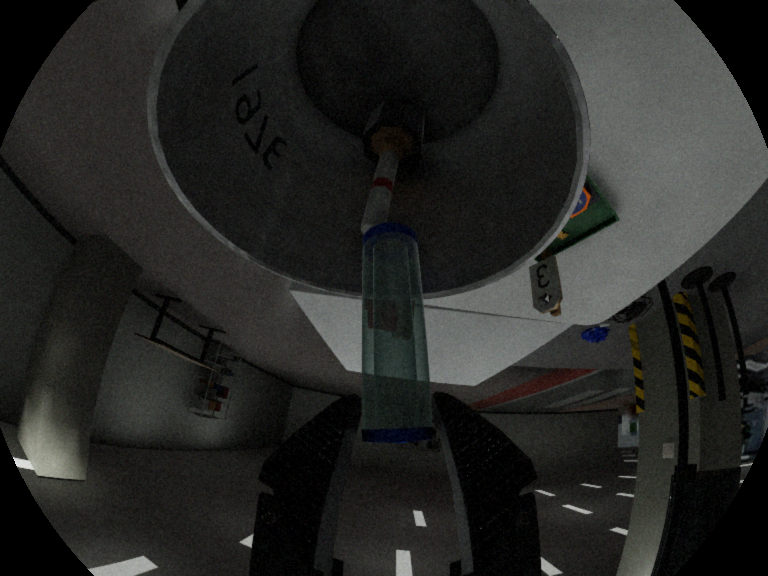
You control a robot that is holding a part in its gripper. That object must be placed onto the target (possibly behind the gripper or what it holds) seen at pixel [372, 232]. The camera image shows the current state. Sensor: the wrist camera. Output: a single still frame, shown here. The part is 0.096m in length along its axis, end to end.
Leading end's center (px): x=389, y=239
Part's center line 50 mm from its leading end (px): x=393, y=332
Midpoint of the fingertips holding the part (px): x=396, y=400
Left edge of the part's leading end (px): x=362, y=238
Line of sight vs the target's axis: 52°
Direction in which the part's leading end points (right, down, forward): [-0.02, -0.88, 0.47]
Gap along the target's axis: 3 mm
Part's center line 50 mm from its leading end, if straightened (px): x=373, y=331
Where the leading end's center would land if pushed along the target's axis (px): x=390, y=235
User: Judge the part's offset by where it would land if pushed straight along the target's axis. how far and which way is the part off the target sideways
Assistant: 10 mm right
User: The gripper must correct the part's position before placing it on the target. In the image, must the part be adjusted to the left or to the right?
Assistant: To the left
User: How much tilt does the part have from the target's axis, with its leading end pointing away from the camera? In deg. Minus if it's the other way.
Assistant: 2
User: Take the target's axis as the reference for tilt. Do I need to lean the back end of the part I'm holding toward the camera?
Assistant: No.
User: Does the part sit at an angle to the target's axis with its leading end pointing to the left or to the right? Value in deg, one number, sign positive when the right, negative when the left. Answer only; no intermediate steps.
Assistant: -10
